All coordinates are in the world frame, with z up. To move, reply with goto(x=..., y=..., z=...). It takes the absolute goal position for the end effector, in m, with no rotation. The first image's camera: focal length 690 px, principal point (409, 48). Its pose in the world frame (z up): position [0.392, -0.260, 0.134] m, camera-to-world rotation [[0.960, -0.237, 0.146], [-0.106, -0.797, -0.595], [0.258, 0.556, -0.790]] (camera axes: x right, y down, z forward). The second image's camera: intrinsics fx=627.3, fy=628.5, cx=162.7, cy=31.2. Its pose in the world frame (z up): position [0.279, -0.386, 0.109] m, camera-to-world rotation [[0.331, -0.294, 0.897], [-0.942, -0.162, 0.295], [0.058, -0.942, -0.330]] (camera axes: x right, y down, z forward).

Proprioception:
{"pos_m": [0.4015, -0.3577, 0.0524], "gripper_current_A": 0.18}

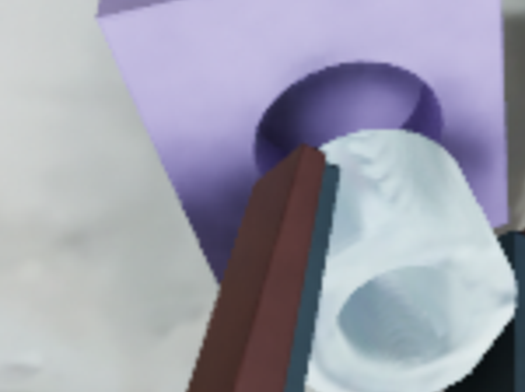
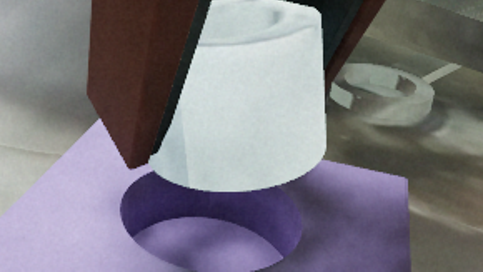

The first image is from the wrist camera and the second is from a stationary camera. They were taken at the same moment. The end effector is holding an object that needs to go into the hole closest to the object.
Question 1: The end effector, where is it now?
[0.4015, -0.3577, 0.0524]

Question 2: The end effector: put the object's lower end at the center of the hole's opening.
goto(x=0.4013, y=-0.3540, z=0.0347)
